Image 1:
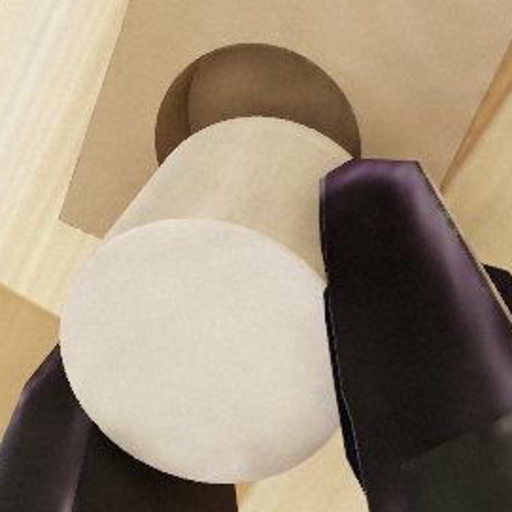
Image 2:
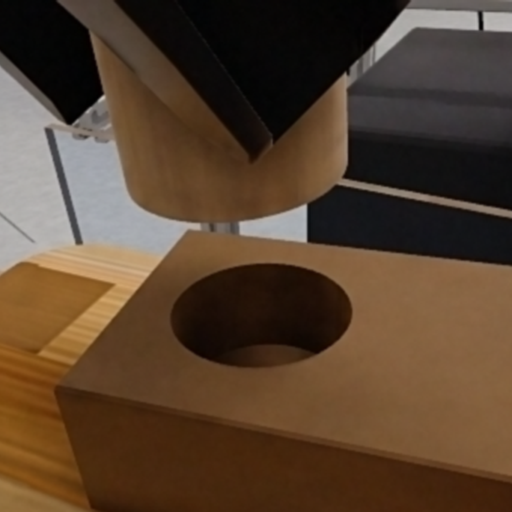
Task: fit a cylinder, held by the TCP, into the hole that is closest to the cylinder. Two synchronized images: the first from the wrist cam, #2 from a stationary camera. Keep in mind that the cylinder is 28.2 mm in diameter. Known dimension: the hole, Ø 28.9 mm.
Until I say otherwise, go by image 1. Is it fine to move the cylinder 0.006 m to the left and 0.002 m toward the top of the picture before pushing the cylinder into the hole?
No. Tilt the cylinder's rear end 3° toward the top of the picture, pivoting on its leading end. Then make that move, and slide it straight in.
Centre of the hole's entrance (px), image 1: (256, 148)
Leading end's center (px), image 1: (265, 232)
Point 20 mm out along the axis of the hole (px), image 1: (223, 194)
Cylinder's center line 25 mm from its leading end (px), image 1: (216, 334)
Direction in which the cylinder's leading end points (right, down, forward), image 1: [0.15, -0.43, 0.89]
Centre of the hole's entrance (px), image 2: (260, 310)
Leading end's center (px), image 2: (236, 171)
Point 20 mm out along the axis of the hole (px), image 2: (253, 193)
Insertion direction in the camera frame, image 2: [0.06, 0.78, 0.62]
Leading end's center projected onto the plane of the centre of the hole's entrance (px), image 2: (248, 335)
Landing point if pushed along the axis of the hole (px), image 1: (302, 166)
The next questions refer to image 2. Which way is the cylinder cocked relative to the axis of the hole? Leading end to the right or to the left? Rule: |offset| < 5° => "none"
none
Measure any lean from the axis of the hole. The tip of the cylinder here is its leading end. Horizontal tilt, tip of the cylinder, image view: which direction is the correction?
Left
